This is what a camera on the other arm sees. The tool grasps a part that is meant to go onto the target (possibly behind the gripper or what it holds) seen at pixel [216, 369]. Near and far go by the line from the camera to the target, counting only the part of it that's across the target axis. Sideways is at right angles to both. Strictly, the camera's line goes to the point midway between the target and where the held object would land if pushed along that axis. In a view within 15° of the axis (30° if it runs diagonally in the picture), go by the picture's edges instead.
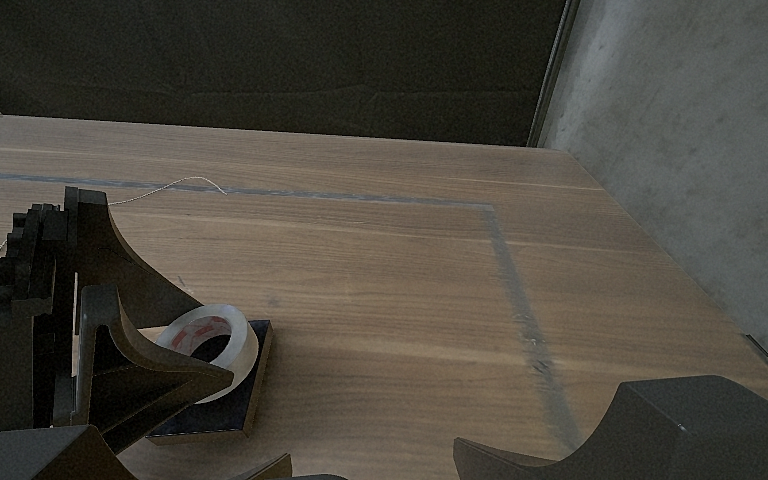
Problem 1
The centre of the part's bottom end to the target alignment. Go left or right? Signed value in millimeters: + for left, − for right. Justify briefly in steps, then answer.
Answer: Leading end at (215,358), target at (216,369)
Gap along the axis ≈ 10.3 mm
Pushed straight on, it lands at (219,364)
Its miss has a component of 4.8 px right
Scale that way ≈ 1.5 px/mm
Offset = 4.8 / 1.5 = 3.2 mm
Final answer: 3.2
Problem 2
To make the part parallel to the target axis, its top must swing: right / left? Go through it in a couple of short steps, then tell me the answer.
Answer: Leading end at (215,358)
20 mm back along its center line: (204,346)
If it were straight, that would be at (206,345)
The difference has a component of 1.8 px left
At about 1.62 px/mm, that's 1.8 / 1.62 = 1.1 mm
Its top leans asin(1.1 / 20) = 3° that way, so its leading end points right
Final answer: Right
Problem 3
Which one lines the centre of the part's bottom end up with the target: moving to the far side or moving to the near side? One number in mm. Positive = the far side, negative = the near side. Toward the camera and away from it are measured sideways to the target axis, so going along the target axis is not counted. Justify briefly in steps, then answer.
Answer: Leading end at (215,358), target at (216,369)
Gap along the axis ≈ 10.3 mm
Pushed straight on, it lands at (219,364)
Its miss has a component of 1.9 px to the far side
Scale that way ≈ 0.99 px/mm
Offset = 1.9 / 0.99 = 1.9 mm
Final answer: -1.9
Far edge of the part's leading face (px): (197,333)
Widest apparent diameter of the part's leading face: 102 px
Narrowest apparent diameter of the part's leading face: 66 px
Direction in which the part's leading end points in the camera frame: [0.01, 0.74, 0.68]
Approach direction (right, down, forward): [-0.03, 0.76, 0.65]
